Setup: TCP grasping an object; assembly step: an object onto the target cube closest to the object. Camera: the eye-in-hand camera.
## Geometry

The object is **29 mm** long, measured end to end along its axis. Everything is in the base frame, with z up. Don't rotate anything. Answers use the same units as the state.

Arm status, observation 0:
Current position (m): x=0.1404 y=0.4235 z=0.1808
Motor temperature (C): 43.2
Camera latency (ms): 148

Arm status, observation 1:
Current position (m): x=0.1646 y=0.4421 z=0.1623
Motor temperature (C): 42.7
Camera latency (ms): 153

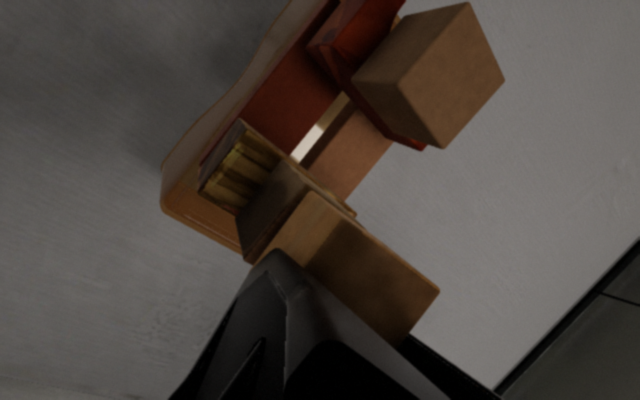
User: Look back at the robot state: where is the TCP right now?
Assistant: x=0.1646 y=0.4421 z=0.1623
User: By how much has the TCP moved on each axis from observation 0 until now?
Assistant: x=0.0242 y=0.0186 z=-0.0185
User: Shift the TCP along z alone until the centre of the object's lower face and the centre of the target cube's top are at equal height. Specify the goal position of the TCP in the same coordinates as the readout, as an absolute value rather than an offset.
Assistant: x=0.1646 y=0.4421 z=0.1560
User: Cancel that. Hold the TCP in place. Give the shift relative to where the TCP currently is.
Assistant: x=0.0000 y=0.0000 z=0.0000
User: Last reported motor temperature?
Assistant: 42.7 C
